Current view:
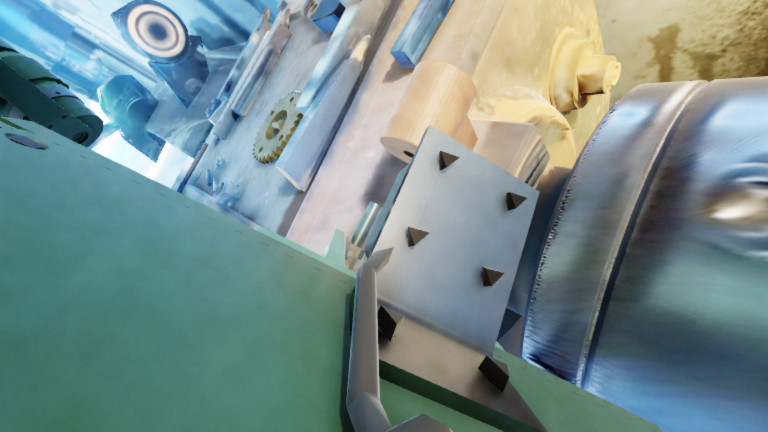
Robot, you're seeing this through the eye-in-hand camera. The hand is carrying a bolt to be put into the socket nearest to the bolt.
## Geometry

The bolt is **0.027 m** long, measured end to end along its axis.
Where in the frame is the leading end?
[375, 203]
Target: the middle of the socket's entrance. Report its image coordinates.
[409, 154]
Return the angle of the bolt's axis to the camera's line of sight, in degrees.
84
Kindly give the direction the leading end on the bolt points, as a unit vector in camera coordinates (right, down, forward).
[0.44, -0.90, 0.09]
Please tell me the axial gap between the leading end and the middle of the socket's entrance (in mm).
27.5
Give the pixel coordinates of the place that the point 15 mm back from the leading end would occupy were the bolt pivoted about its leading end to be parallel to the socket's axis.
[361, 232]
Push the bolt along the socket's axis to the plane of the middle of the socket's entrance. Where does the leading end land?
[400, 153]
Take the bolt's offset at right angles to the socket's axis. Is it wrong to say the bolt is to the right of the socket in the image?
Yes
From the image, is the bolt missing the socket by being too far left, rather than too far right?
Yes
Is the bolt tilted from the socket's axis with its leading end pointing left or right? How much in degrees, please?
0°
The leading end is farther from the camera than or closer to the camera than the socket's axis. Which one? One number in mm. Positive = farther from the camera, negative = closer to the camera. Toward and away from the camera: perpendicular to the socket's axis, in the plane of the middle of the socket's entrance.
5.2
